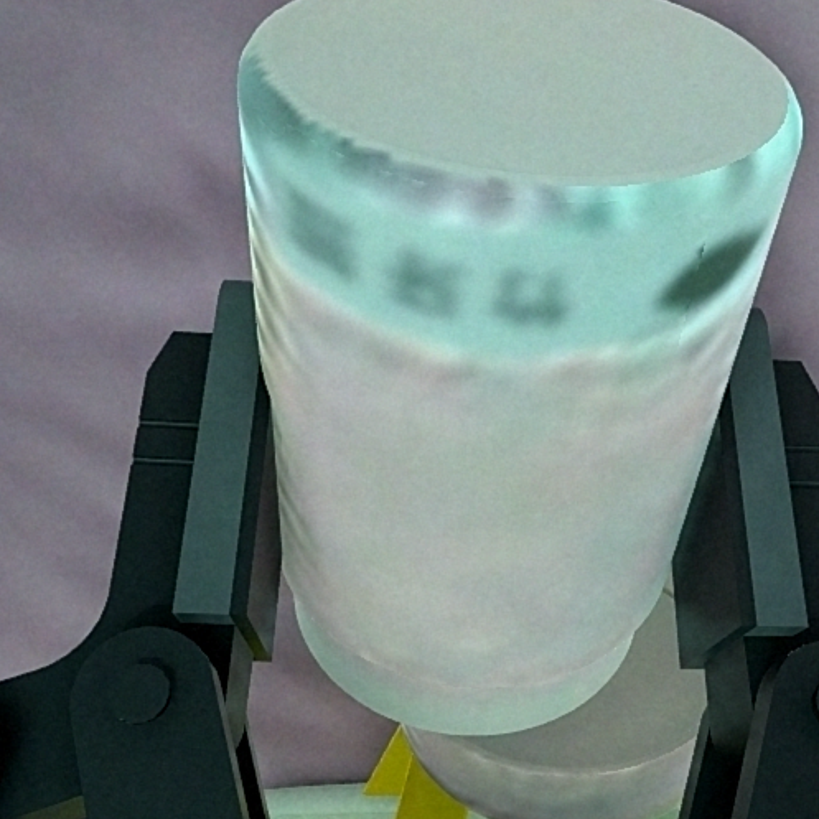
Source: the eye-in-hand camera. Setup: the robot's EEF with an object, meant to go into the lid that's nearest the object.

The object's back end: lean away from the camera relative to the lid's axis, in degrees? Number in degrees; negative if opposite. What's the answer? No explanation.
-6
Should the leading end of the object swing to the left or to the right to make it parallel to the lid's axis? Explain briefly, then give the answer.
Leading end at [467, 583]
50 mm back along its center line: [501, 274]
If it were straight, that would be at [438, 249]
The difference has a component of 62.9 px to the right
At about 9.52 px/mm, that's 62.9 / 9.52 = 6.6 mm
Its back end leans asin(6.6 / 50) = 8° that way, so its leading end points to the left
=> right
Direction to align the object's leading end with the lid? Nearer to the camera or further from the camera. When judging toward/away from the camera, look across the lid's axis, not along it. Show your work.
Leading end at [467, 583], lid at [566, 620]
Gap along the axis ≈ 7.3 mm
Pushed straight in, it lands at [471, 620]
Its miss has a component of 4.4 px further from the camera
Scale that way ≈ 5.35 px/mm
Offset = 4.4 / 5.35 = 0.8 mm
=> nearer
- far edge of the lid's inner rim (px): [555, 508]
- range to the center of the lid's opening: 14.4 cm
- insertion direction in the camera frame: [0.04, 0.81, 0.59]
